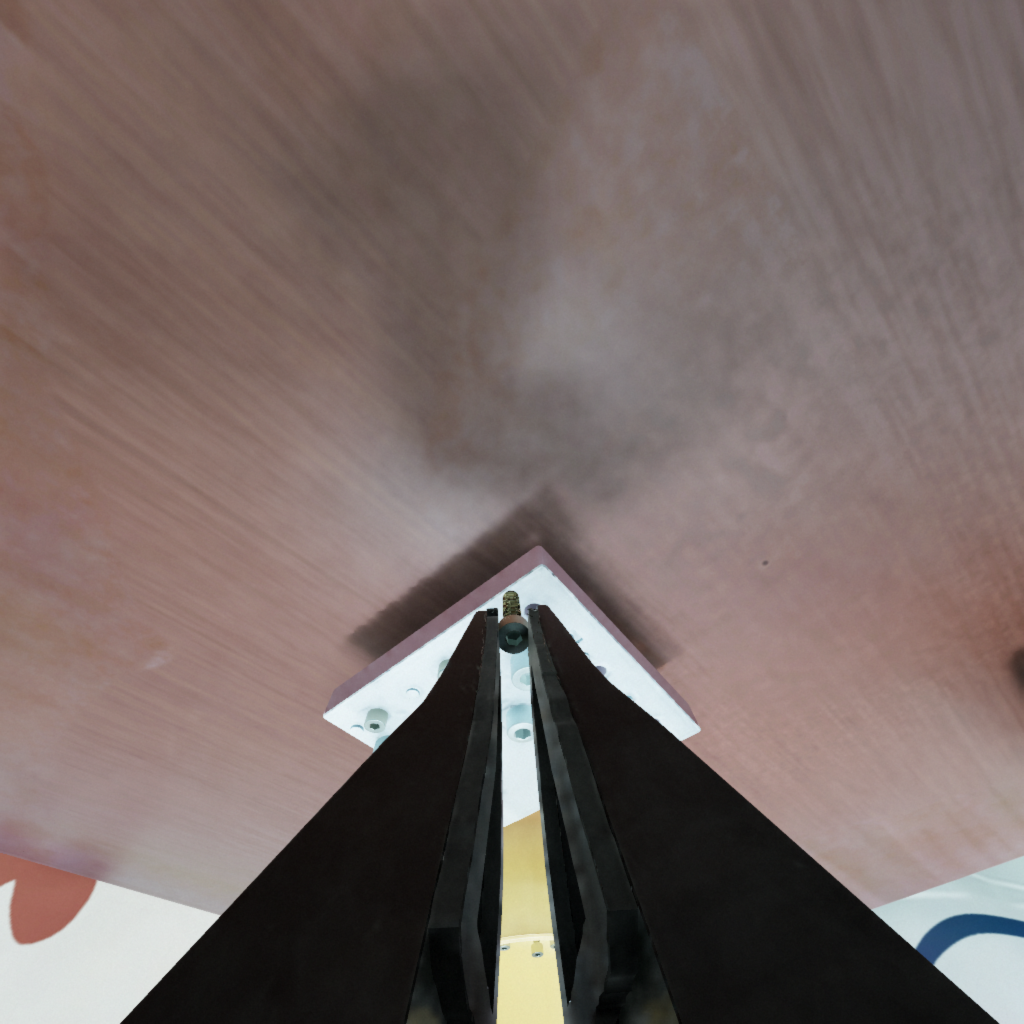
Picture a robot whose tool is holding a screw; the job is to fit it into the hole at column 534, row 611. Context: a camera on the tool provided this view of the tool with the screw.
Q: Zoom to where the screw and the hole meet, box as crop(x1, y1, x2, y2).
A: crop(370, 500, 620, 750)
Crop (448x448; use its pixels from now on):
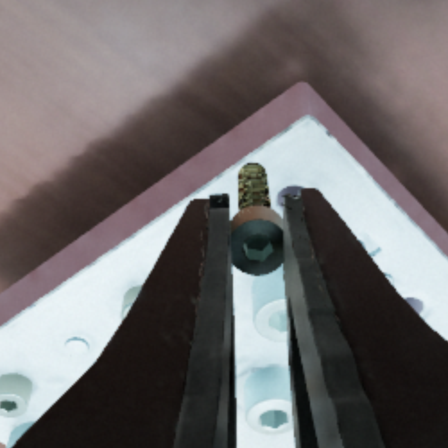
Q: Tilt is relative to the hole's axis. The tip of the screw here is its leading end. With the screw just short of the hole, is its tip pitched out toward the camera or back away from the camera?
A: Back away from the camera
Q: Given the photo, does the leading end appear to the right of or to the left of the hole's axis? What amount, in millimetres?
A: 7 mm left
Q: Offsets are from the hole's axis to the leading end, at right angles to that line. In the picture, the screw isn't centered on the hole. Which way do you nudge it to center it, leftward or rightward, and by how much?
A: Rightward, 7 mm
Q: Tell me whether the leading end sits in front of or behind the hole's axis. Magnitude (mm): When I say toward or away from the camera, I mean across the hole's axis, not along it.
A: 17 mm in front
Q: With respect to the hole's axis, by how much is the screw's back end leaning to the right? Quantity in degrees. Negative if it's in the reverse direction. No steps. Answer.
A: +1
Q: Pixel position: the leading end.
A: [251, 172]
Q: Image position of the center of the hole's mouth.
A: [294, 200]
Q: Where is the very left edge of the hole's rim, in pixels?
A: [276, 201]
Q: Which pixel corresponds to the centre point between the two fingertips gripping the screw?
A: [257, 230]
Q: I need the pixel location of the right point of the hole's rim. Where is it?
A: [311, 198]
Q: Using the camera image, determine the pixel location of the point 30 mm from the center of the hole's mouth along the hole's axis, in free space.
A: [311, 332]
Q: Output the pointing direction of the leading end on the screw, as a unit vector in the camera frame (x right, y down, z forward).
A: [-0.04, -0.19, 0.98]
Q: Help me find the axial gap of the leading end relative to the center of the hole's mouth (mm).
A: 11
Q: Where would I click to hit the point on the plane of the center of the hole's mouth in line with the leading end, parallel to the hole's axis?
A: [249, 132]
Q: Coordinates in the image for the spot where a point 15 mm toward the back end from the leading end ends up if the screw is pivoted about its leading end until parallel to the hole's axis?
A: [255, 238]
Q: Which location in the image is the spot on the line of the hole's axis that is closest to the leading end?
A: [299, 243]
